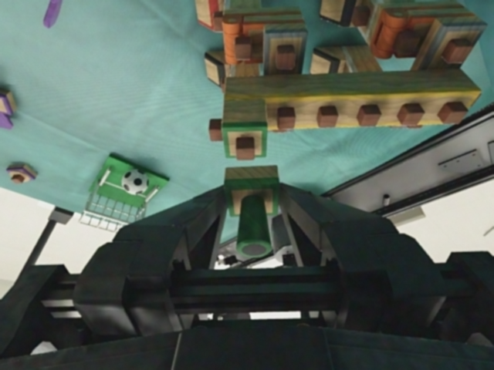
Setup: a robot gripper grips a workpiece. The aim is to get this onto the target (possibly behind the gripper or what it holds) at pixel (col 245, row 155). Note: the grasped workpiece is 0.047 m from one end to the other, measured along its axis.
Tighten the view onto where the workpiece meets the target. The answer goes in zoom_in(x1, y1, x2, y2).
zoom_in(170, 100, 330, 260)
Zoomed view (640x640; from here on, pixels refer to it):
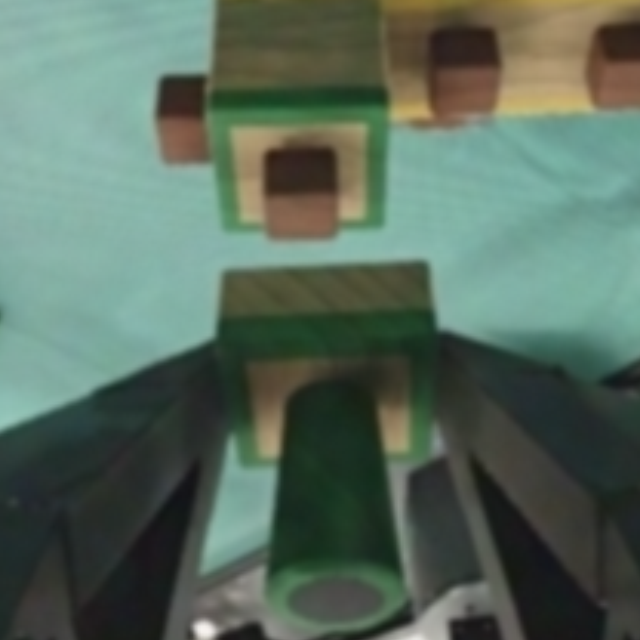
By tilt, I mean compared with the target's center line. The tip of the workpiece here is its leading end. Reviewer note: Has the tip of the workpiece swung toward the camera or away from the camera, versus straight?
The tip has swung 4.3° away from the camera.
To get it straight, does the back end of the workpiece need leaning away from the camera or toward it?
Away from the camera
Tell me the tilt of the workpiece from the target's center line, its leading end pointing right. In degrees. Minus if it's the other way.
0.2
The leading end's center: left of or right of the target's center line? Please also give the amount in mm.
right, 4 mm
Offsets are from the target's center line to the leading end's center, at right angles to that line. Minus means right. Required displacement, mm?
4 mm
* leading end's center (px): (329, 330)
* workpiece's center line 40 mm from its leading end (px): (334, 552)
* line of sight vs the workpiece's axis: 48.1°
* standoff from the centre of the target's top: 24 mm
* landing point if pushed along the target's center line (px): (326, 219)
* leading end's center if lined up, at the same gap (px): (302, 332)
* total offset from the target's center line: 4 mm
